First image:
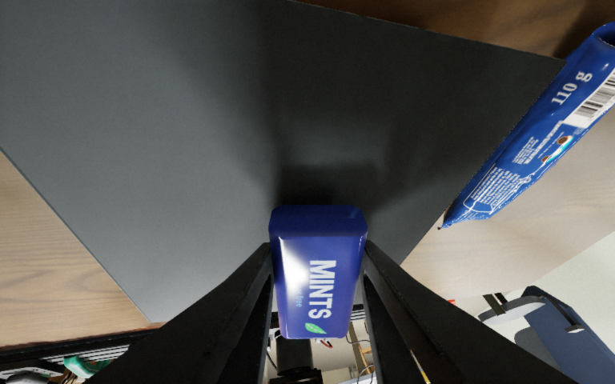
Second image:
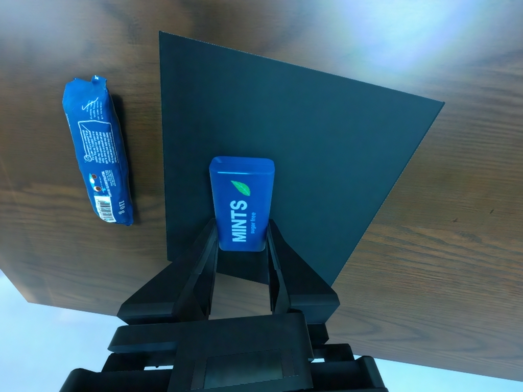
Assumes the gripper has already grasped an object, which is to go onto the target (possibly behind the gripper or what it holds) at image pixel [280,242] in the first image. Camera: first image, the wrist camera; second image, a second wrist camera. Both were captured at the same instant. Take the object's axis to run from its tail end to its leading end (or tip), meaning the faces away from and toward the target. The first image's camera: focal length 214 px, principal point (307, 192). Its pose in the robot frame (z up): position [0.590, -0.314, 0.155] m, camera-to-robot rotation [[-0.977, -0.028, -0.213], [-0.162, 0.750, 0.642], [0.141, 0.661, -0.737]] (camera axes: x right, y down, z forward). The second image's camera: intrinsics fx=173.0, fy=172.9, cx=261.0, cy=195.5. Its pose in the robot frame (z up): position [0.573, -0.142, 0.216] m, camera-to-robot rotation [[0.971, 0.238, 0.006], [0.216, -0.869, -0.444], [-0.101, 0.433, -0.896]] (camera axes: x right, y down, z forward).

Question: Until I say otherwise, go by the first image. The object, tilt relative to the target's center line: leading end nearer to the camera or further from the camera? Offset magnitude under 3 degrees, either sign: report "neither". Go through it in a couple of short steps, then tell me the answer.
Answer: Leading end at (314, 261)
20 mm back along its center line: (316, 295)
If it were straight, that would be at (321, 298)
The difference has a component of 3.4 px nearer to the camera
At about 0.86 px/mm, that's 3.4 / 0.86 = 4.0 mm
Its tail end leans asin(4.0 / 20) = 12° that way, so its leading end points further from the camera
Answer: Further
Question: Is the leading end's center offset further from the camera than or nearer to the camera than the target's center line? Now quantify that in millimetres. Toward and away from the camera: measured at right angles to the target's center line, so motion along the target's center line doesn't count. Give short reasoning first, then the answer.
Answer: The first image: leading end at (314, 261), target at (280, 242)
The second image: leading end at (243, 200), target at (265, 204)
Let g be the gap along the axis, d the offset away from the first image's camera, and s the offset to the right in the first image
s ≈ 17.3 mm
In the first image it looks 12.2 mm out along the axis: 0.82 g + 0.58 d - 0.05 s = 12.2
In the second image it looks -0.3 mm out along the axis: 0.48 g - 0.87 d + 0.1 s = -0.3
Solving: g = 10.3 mm, d = 8.0 mm
Answer: 8.0 mm further
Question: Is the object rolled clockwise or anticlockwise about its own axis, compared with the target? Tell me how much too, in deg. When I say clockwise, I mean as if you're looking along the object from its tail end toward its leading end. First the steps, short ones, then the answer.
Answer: Across its leading end, its midline runs from (282, 261) to (346, 261)
Matched to the target, that would run from (282, 258) to (345, 264)
So it's rolled about 8° anticlockwise
Answer: 8 degrees anticlockwise
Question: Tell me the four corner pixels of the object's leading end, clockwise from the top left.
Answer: (277, 204), (354, 203), (340, 302), (285, 303)
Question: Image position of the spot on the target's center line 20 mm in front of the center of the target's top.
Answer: (282, 276)
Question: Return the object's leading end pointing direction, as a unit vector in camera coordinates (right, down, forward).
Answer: [-0.01, -0.51, 0.86]
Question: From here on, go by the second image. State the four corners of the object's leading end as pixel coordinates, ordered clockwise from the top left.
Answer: (217, 155), (270, 158), (262, 232), (224, 231)
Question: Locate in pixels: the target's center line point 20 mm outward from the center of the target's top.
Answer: (263, 217)
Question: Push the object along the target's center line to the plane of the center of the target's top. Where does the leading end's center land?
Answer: (246, 195)
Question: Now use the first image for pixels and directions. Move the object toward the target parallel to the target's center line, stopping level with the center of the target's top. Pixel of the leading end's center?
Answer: (311, 245)
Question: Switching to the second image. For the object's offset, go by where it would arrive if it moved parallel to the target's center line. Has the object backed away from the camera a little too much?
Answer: No
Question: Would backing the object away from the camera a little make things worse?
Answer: No
